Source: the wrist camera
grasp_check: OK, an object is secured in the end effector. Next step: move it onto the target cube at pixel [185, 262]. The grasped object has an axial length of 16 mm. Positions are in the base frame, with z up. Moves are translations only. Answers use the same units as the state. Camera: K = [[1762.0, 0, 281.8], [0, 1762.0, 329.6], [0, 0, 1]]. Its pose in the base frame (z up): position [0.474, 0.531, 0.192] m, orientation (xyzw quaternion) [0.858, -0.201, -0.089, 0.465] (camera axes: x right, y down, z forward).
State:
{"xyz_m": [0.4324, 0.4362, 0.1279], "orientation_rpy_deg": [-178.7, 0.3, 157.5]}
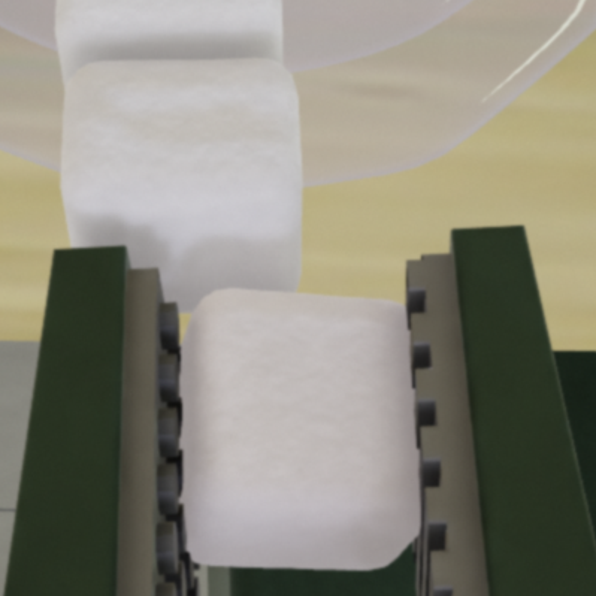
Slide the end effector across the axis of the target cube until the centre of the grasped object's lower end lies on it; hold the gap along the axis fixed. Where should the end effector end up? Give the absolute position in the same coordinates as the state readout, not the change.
[0.4269, 0.4419, 0.1279]
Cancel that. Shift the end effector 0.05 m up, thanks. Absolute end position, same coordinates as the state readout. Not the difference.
[0.4324, 0.4362, 0.1779]
